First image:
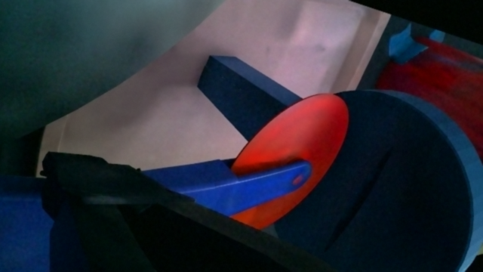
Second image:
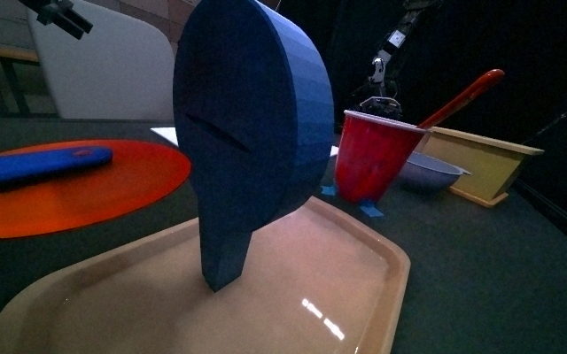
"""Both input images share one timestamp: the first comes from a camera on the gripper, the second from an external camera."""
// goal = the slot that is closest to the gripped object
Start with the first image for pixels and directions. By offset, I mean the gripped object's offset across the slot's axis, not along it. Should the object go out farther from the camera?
No
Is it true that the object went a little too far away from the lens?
Yes
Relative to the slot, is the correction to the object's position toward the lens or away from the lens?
Toward the lens
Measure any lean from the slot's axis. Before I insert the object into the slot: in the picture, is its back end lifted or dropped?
Lifted
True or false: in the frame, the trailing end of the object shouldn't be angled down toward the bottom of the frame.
False
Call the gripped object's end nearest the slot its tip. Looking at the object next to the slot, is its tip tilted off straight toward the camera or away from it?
Its tip is tilted off toward the camera.
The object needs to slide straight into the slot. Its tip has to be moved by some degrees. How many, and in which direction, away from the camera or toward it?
2 degrees, away from the camera.
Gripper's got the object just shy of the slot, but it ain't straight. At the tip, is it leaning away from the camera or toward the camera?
Toward
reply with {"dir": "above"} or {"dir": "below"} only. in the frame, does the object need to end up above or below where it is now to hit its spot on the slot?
{"dir": "below"}
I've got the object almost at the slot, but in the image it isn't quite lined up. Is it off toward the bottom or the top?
top
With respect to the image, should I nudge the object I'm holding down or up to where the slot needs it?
down
